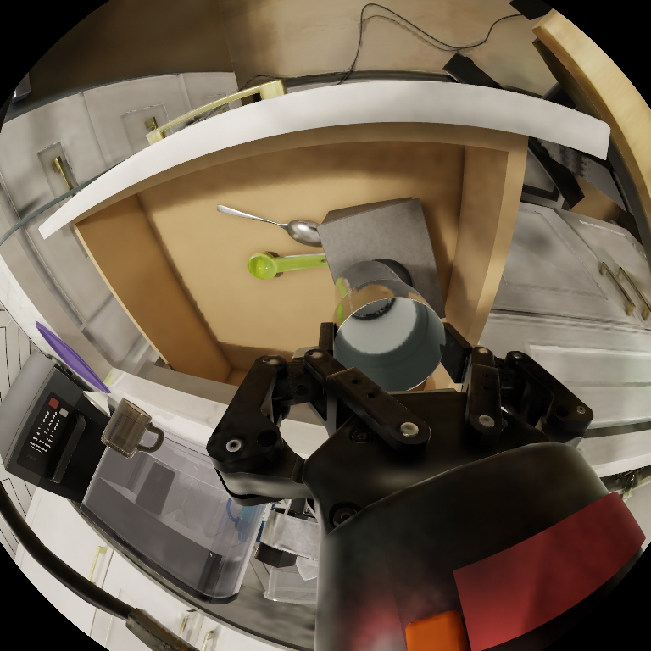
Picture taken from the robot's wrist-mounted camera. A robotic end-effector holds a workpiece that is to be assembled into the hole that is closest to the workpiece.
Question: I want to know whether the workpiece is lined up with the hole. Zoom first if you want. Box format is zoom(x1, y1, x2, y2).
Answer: zoom(270, 200, 470, 400)
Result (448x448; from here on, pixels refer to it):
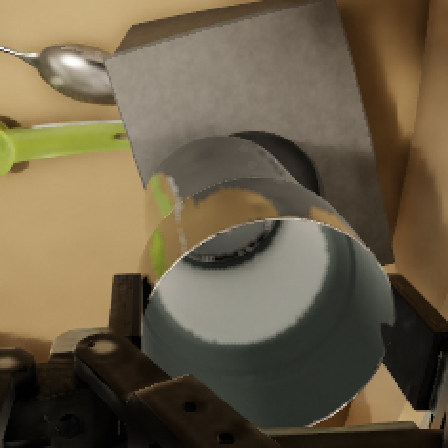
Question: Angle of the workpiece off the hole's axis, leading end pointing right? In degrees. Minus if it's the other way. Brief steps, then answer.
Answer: Leading end at [216, 202]
50 mm back along its center line: [238, 258]
If it were straight, that would be at [223, 238]
The difference has a component of 16.9 px right
At about 3.12 px/mm, that's 16.9 / 3.12 = 5.4 mm
Its back end leans asin(5.4 / 50) = 6° that way, so its leading end points left
So: -6
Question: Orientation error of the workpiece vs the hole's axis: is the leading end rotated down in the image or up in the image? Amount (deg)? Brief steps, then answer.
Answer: Leading end at [216, 202]
50 mm back along its center line: [238, 258]
If it were straight, that would be at [223, 238]
The difference has a component of 19.9 px down in the image
At about 2.99 px/mm, that's 19.9 / 2.99 = 6.7 mm
Its back end leans asin(6.7 / 50) = 8° that way, so its leading end points up in the image
So: up, 8°
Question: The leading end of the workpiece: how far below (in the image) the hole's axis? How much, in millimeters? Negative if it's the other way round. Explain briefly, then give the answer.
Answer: Leading end at [216, 202], hole at [253, 204]
Gap along the axis ≈ 6.3 mm
Pushed straight in, it lands at [215, 199]
Its miss has a component of 3.9 px up in the image
Scale that way ≈ 2.39 px/mm
Offset = 3.9 / 2.39 = 1.6 mm
So: -1.6
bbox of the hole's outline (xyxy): [179, 130, 325, 273]
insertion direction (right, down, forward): [0.10, -0.35, 0.93]
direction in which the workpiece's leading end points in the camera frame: [-0.01, -0.47, 0.88]
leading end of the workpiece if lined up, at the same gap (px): [254, 208]
